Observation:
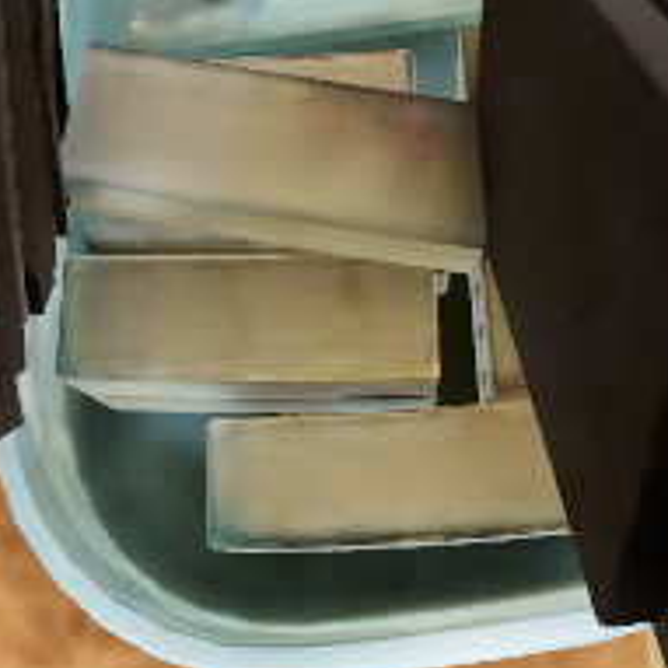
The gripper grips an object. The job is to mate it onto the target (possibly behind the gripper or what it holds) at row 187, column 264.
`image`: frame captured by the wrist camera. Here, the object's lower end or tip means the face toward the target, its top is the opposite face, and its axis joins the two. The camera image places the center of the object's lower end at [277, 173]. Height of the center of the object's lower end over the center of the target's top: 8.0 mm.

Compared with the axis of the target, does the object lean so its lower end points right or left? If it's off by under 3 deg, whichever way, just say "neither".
Left
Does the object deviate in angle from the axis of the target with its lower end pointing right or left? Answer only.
Left
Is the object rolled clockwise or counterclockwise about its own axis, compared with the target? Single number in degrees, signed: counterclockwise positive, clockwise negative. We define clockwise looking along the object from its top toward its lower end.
-9
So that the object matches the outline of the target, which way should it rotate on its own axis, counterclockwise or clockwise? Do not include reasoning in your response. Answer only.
Counterclockwise
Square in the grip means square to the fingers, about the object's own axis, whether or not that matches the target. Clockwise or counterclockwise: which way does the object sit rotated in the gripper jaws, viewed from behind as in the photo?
Clockwise
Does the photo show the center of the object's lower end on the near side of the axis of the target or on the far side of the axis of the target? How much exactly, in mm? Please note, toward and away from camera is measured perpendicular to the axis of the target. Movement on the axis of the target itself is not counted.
Near side, 2.3 mm
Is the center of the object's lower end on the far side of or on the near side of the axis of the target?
Near side
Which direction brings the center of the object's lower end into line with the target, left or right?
Left
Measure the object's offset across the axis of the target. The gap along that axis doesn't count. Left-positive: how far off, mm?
-1.5 mm
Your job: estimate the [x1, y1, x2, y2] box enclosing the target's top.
[78, 119, 455, 250]
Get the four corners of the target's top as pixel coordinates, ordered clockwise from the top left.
[89, 130], [448, 119], [455, 244], [78, 250]
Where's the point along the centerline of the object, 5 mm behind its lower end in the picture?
[278, 150]
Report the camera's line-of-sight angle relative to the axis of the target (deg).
21 deg
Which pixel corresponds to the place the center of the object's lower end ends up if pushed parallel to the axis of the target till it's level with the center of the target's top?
[288, 204]
